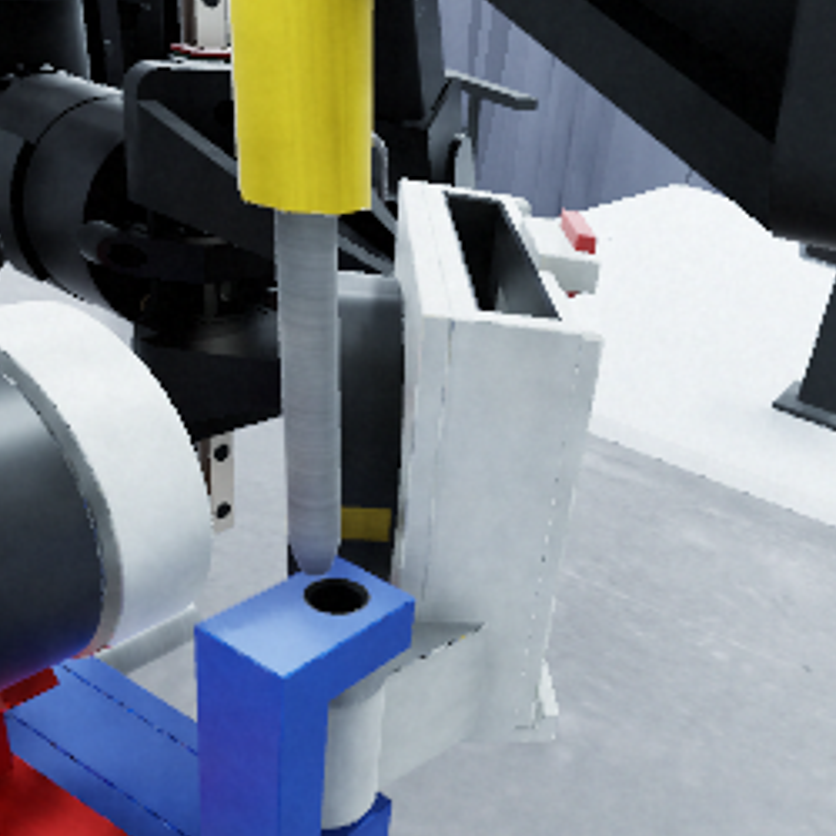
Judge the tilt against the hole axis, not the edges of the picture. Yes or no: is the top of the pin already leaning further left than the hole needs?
yes
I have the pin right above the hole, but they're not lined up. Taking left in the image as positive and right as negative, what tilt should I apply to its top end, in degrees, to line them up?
-3°
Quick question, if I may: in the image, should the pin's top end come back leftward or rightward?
It should come back 3° rightward.
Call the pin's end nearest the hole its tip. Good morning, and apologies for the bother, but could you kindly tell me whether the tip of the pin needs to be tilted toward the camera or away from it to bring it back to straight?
Away
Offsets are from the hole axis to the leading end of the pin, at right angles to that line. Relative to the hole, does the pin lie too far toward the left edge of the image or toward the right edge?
It lies too far toward the left edge.
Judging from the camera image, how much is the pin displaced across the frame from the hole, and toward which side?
3.1 mm toward the left
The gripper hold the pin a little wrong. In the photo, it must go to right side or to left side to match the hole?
Right side
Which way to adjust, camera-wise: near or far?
Near.
